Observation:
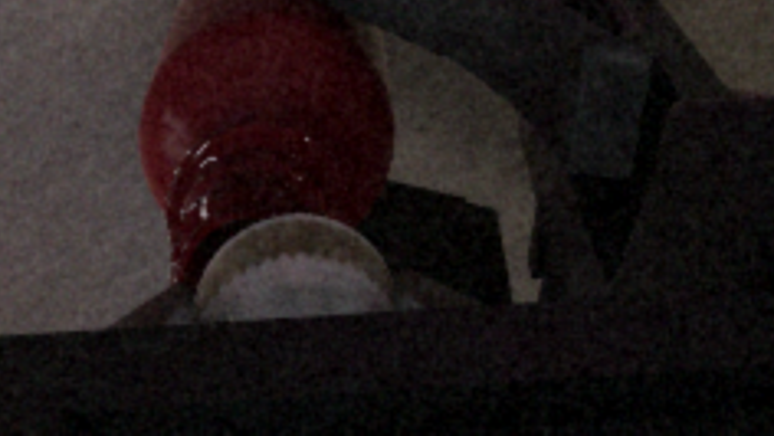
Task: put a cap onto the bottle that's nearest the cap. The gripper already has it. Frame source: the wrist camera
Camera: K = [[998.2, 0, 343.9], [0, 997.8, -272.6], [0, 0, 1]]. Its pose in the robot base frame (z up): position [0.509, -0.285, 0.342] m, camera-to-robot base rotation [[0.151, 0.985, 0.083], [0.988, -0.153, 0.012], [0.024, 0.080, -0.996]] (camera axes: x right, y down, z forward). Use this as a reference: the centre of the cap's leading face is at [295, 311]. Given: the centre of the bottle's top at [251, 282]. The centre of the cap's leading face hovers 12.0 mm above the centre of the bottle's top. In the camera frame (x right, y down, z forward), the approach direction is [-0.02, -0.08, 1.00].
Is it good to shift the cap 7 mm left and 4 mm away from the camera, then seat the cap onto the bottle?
No. Tilt the cap's back end 3 degrees left, pivoting on its leading end. Then make that move, and slide it straight on.
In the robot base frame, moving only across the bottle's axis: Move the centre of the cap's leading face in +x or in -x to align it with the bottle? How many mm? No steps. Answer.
+x, 2 mm
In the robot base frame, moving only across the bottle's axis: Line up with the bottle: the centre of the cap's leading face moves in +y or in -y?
-y
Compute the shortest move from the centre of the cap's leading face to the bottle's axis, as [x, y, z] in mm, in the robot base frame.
[2.2, -7.7, 0.0]
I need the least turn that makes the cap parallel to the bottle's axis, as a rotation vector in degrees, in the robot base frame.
[4, 1, 0]
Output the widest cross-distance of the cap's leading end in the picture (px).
207 px
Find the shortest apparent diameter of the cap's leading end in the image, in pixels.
193 px
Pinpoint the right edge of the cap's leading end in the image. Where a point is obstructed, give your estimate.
[395, 313]
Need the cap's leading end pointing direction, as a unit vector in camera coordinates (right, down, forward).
[-0.09, -0.05, 0.99]
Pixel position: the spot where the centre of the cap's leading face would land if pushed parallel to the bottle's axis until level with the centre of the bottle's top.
[297, 262]
